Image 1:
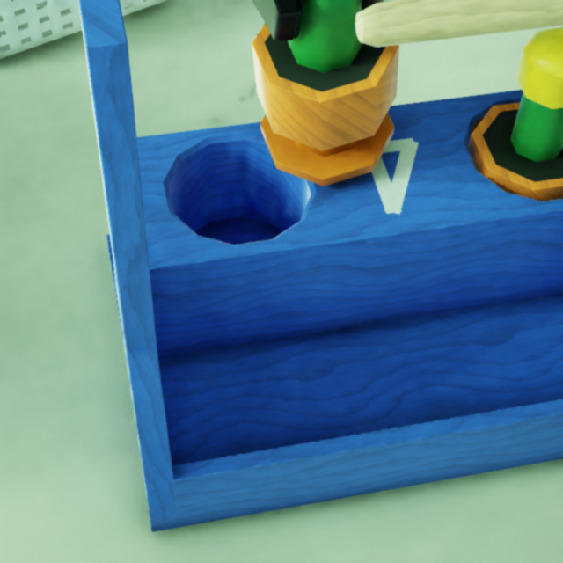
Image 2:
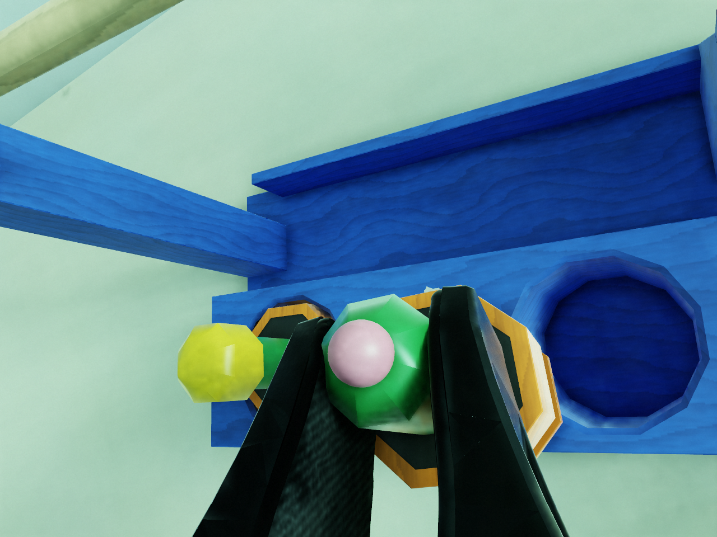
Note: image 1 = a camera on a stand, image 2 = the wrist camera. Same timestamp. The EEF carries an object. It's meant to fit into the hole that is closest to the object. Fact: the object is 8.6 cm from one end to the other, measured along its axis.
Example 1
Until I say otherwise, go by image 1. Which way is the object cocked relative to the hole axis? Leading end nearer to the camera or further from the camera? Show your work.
If it were straight, the object would be seen about 46° from end-on
It's seen about 37° from end-on
Its rear end leans 46 - 37 = 9° nearer to the camera, so its leading end points further from the camera
So: Further
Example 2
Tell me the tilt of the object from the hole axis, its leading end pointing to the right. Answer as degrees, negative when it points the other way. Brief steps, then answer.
Leading end at (327, 131)
50 mm back along its center line: (324, 25)
If it were straight, that would be at (338, 7)
The difference has a component of 13.1 px to the left
At about 3.47 px/mm, that's 13.1 / 3.47 = 3.8 mm
Its rear end leans asin(3.8 / 50) = 4° that way, so its leading end points to the right
So: 4
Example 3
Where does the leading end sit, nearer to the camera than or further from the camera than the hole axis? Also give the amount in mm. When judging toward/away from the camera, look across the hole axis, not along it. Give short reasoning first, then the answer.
Leading end at (327, 131), hole at (239, 186)
Gap along the axis ≈ 5.3 mm
Pushed straight in, it lands at (326, 143)
Its miss has a component of 47.3 px further from the camera
Scale that way ≈ 2.23 px/mm
Offset = 47.3 / 2.23 = 21.2 mm
So: Further, 21.2 mm
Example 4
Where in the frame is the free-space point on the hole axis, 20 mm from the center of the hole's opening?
(239, 141)
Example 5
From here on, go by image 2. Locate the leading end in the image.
(480, 400)
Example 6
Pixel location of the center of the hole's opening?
(599, 340)
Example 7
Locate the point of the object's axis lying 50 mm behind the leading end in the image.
(424, 378)
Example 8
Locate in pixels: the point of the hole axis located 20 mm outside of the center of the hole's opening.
(588, 337)
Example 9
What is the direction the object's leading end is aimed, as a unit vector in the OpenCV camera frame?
[0.41, 0.29, 0.87]
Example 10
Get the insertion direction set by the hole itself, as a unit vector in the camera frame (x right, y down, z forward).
[0.50, 0.15, 0.85]
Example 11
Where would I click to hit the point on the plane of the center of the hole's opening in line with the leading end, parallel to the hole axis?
(486, 399)
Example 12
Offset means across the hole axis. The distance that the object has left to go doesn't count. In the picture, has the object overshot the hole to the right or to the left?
It has overshot to the left.
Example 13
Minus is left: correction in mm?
30.7 mm
